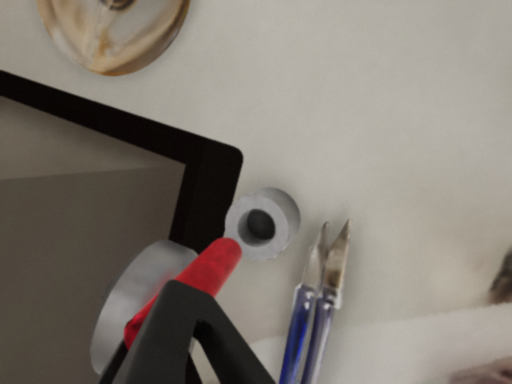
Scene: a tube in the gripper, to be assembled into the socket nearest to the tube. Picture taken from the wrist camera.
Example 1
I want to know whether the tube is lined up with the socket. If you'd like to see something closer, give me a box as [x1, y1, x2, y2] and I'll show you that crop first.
[140, 140, 310, 310]
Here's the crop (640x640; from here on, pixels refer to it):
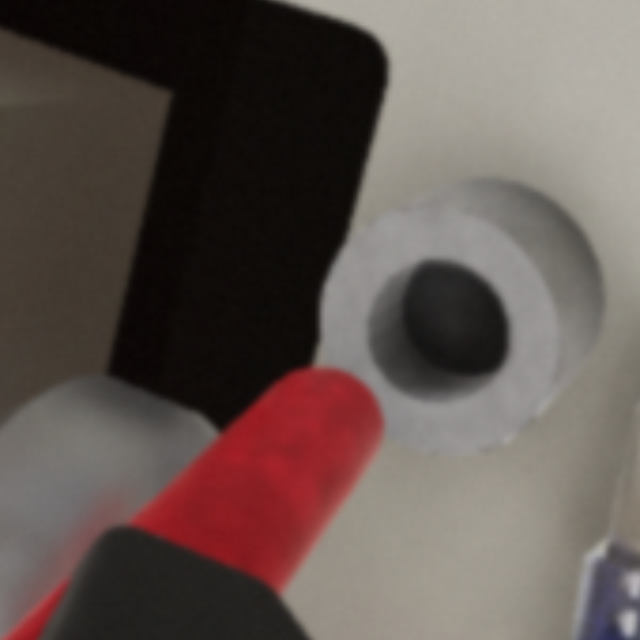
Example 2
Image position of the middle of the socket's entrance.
(436, 332)
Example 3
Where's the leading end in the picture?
(322, 424)
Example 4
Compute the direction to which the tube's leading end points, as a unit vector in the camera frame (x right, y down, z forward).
[0.25, -0.24, 0.94]
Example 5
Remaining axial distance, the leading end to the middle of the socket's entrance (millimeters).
31.8 mm
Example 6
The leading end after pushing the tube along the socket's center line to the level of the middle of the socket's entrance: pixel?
(429, 345)
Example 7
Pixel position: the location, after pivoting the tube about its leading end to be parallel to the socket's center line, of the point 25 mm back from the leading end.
(205, 511)
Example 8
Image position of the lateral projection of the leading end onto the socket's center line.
(330, 409)
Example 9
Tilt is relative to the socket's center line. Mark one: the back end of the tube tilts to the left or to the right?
right
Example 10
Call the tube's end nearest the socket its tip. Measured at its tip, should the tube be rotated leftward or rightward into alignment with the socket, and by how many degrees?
Rightward, 5°
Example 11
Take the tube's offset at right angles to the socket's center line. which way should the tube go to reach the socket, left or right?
right
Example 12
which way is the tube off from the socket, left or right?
left
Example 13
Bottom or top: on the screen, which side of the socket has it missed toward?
bottom
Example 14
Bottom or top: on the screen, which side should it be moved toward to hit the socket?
top
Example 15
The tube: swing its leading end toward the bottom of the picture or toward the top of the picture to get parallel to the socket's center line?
down
